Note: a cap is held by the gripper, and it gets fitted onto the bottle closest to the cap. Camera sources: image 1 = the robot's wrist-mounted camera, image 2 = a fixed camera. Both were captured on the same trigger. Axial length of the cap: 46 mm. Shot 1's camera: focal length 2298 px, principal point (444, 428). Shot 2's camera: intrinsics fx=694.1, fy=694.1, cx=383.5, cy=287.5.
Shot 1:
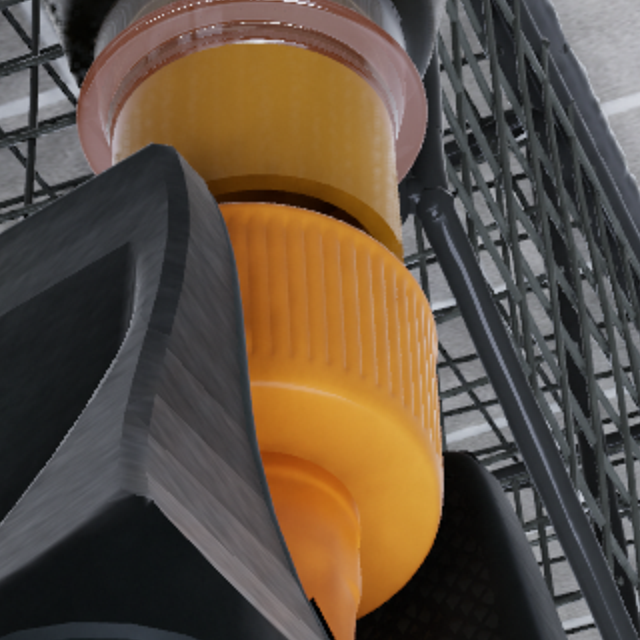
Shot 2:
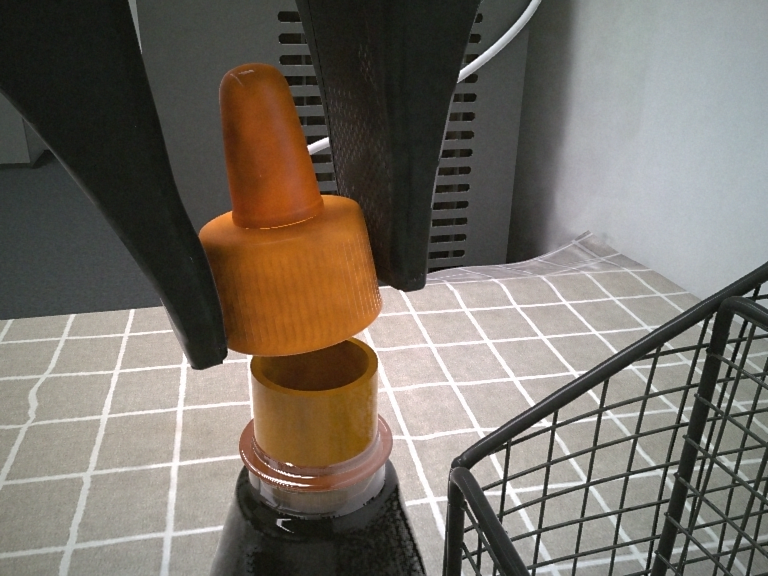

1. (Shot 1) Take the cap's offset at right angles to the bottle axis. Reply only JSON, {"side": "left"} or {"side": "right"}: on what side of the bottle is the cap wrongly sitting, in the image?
{"side": "left"}
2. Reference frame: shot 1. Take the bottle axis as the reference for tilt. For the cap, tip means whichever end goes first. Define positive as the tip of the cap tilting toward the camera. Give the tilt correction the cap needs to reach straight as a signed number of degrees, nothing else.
9
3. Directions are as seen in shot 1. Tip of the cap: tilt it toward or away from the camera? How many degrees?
Toward, 9°
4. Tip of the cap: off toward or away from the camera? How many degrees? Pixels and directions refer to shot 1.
Away, 9°
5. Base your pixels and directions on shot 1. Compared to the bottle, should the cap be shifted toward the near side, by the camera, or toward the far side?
Toward the far side, 2.3 mm.
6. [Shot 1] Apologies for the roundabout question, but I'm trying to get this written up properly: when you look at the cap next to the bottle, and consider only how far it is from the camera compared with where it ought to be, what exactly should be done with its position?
Move it farther from the camera
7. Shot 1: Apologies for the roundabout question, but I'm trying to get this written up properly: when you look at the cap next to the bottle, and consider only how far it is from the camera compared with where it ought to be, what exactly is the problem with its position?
It's too close to the camera
